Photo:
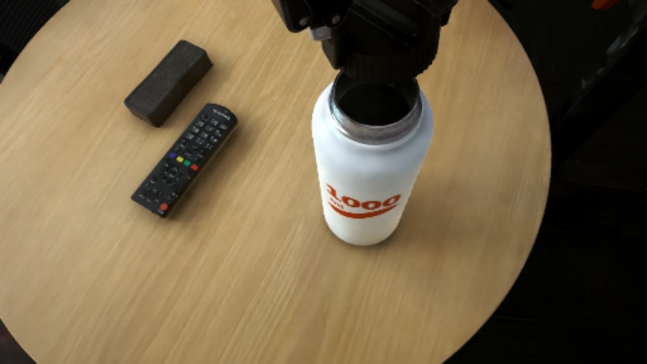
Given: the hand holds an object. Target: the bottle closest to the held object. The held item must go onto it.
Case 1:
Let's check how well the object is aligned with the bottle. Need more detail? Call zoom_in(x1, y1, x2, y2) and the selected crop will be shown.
zoom_in(270, 0, 510, 240)
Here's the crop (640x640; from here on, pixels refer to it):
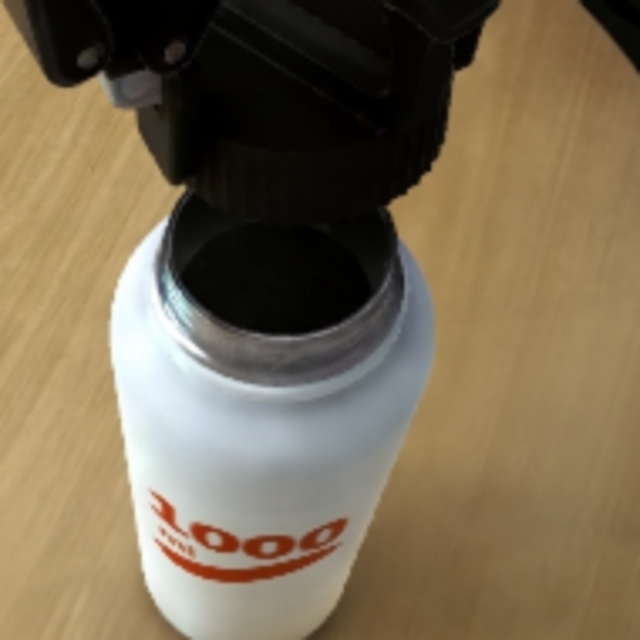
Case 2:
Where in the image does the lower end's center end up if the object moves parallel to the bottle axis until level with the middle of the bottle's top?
(299, 156)
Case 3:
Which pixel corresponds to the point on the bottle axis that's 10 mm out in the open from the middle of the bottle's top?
(283, 216)
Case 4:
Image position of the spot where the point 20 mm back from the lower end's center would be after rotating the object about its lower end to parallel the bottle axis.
(310, 65)
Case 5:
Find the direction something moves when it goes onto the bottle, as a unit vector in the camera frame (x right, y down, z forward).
[0.05, 0.40, 0.92]
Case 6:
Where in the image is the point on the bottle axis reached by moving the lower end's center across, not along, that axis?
(283, 215)
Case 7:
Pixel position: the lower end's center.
(302, 127)
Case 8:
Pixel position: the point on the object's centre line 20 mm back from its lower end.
(303, 57)
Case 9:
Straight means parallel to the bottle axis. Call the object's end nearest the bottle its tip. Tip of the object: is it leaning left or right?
Right.
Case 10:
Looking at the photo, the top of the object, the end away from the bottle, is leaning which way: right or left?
left
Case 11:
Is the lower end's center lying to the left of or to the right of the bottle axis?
right
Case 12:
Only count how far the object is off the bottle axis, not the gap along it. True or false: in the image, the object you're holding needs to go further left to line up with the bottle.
True
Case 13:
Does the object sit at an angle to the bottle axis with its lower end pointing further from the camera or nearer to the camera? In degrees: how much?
8 degrees nearer
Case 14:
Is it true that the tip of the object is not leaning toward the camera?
No
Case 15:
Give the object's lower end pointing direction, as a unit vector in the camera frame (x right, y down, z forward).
[0.12, 0.53, 0.84]
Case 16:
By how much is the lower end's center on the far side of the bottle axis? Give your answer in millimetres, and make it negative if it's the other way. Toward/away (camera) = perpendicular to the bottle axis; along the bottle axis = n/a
27
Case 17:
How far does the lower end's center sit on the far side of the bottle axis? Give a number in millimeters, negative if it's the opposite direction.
27
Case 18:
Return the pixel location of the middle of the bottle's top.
(280, 242)
